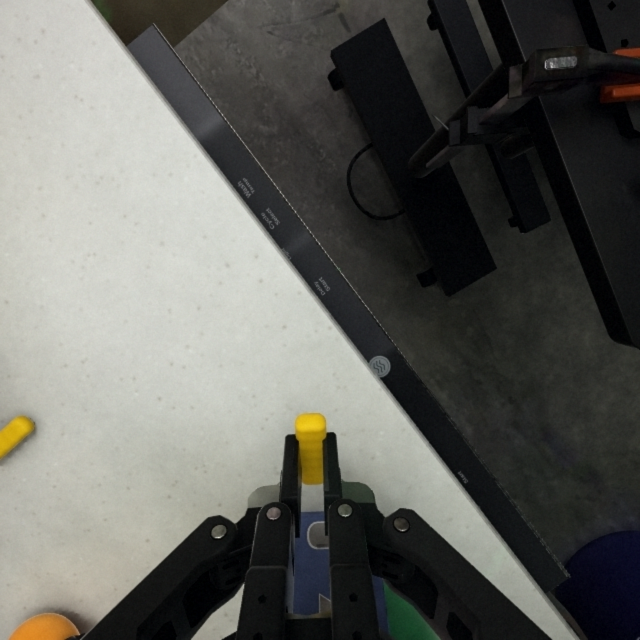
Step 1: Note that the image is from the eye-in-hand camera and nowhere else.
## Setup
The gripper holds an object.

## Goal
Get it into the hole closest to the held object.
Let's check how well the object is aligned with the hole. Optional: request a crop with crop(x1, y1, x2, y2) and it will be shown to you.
crop(220, 420, 430, 630)
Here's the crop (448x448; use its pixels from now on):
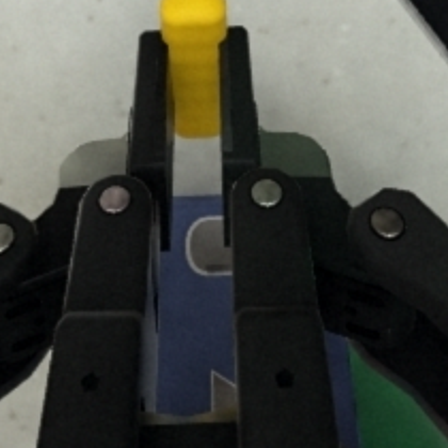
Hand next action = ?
Move the object 5 mm right and 8 mm to the near side. Then slide it straight in.
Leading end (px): (199, 125)
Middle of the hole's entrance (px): (223, 245)
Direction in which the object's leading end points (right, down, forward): [0.02, 0.81, 0.58]
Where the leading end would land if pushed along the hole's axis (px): (203, 212)
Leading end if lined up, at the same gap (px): (221, 159)
